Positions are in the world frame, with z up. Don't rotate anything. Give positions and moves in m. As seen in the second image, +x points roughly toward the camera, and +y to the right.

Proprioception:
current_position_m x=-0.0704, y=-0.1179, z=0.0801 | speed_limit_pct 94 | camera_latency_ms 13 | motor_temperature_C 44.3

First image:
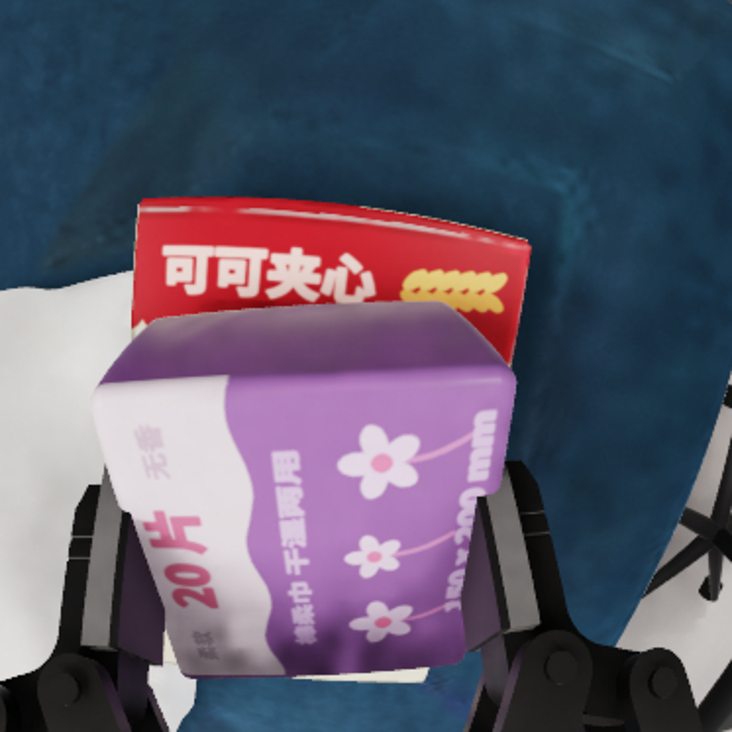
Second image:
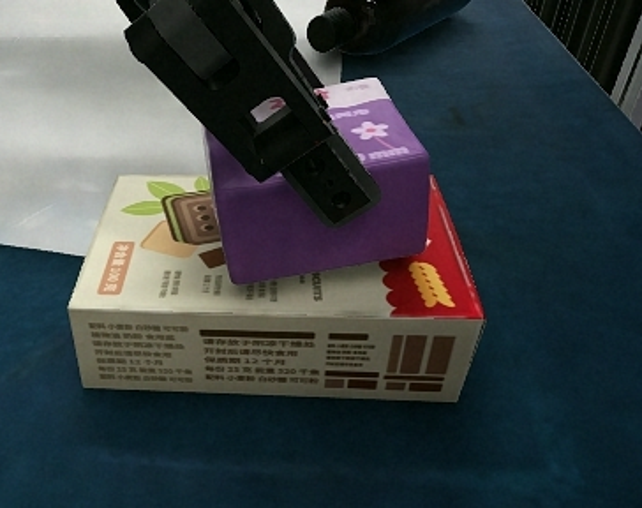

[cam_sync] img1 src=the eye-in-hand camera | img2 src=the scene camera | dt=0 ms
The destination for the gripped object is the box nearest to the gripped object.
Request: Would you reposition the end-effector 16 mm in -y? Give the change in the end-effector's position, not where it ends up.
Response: x=0.0000, y=-0.0160, z=0.0000
